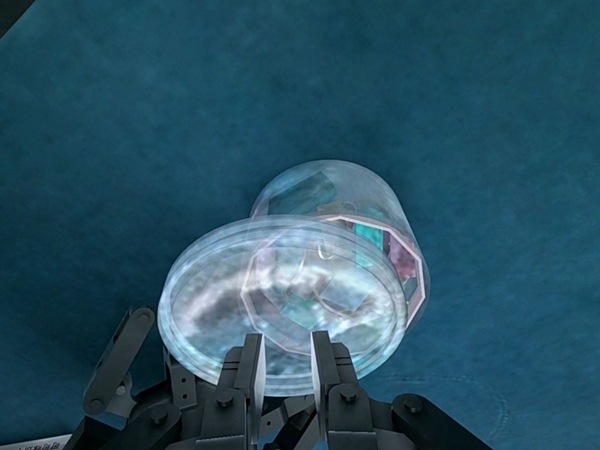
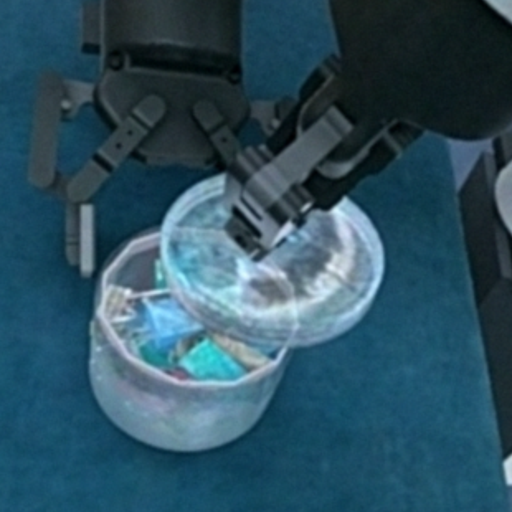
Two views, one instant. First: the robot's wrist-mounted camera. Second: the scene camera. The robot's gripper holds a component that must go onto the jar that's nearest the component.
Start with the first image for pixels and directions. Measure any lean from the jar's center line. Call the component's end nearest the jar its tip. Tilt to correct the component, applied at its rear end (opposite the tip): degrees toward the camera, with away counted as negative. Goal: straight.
6.6°
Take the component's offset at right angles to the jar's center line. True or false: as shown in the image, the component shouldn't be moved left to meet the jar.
True
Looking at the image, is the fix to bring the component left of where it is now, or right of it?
The fix is to bring it right.
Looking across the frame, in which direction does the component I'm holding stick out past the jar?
To the left.
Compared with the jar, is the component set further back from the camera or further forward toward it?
Further forward
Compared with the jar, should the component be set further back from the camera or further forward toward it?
Further back
